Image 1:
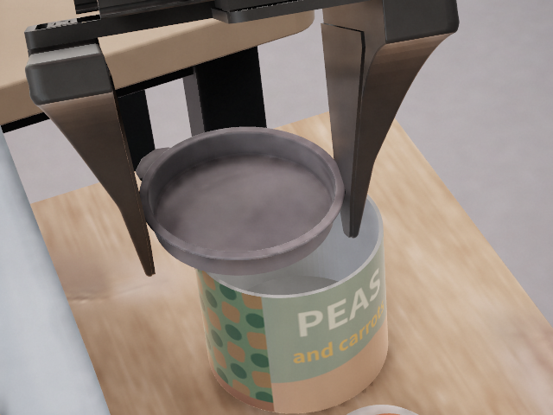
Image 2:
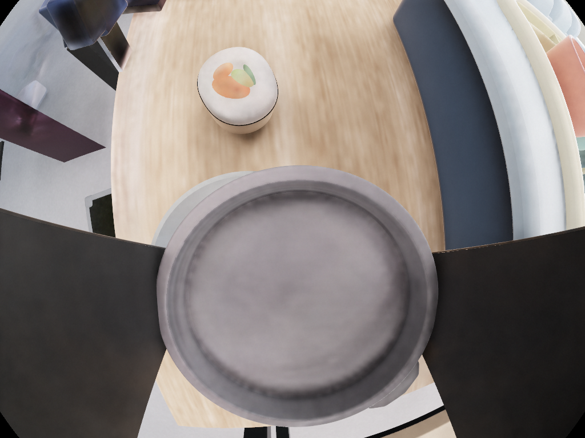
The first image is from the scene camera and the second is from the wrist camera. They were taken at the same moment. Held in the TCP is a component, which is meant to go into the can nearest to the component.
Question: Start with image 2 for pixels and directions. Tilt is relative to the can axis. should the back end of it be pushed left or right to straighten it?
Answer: right
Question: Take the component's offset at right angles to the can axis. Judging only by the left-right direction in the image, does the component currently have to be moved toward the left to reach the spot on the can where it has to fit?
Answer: Yes
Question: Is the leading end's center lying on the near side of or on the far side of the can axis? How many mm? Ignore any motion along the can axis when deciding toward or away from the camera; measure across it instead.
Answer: Far side, 3.7 mm
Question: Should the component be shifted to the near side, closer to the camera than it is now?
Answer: Yes
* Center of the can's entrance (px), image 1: (286, 231)
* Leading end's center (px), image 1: (243, 213)
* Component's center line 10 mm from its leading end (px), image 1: (241, 190)
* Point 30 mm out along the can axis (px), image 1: (278, 160)
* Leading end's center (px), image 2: (298, 308)
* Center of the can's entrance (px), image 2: (249, 285)
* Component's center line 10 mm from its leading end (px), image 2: (301, 325)
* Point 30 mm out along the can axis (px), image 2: (233, 335)
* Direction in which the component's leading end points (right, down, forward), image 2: [-0.03, -0.01, 1.00]
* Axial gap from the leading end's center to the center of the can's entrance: 8.1 mm
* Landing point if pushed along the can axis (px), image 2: (295, 297)
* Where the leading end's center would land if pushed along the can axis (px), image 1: (245, 232)
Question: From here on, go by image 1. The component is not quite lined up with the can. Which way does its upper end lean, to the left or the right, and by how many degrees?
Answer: To the right, 3°
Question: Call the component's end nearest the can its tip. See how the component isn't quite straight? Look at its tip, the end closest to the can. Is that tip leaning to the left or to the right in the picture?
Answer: Left
